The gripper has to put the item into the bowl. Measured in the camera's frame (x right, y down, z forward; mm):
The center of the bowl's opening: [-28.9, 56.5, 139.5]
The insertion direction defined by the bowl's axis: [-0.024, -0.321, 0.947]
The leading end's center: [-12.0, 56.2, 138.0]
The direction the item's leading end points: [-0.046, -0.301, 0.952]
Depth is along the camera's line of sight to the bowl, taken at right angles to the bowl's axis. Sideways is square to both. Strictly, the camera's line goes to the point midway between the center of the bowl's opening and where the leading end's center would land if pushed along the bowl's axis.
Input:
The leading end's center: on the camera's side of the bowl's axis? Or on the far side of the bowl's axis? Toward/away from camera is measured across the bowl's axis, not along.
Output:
camera's side
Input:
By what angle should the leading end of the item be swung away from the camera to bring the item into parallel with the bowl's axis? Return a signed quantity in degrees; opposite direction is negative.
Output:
-1
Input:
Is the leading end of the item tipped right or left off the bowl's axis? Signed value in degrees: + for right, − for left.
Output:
-1
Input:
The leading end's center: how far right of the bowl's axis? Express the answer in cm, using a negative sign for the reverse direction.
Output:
1.65
